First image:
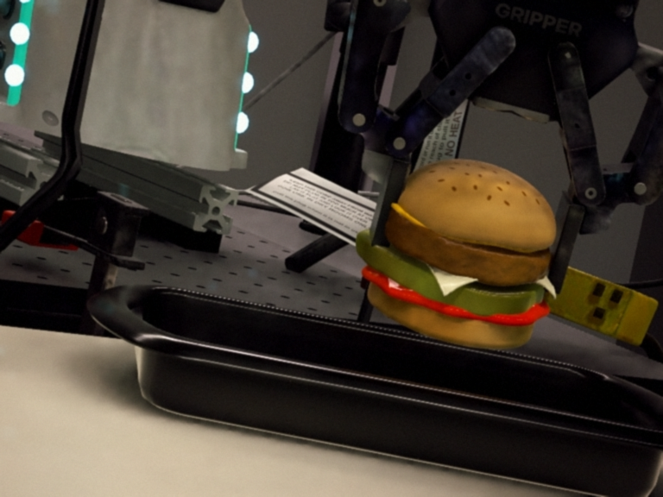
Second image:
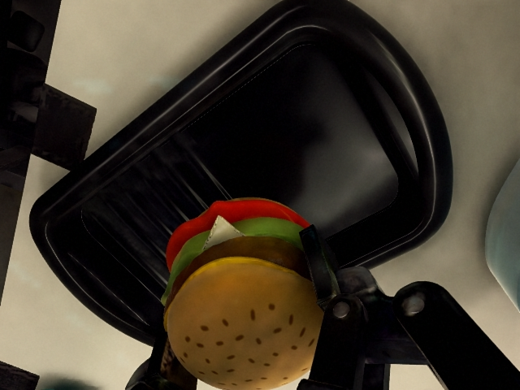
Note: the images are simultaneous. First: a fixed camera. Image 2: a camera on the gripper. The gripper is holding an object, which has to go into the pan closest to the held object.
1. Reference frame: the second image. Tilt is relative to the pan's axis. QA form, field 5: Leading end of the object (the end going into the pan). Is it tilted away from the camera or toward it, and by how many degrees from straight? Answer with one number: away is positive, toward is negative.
-6.5°
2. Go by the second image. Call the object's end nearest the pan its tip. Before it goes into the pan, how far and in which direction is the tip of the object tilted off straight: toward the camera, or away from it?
6.5° toward the camera
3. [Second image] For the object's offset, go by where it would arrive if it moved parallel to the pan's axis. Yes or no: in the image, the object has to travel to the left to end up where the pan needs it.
Yes
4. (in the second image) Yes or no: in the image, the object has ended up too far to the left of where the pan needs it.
No
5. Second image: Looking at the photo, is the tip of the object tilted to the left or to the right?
To the left.
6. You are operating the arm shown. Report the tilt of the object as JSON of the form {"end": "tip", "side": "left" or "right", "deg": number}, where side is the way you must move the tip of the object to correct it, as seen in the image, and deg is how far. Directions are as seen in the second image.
{"end": "tip", "side": "right", "deg": 8.4}
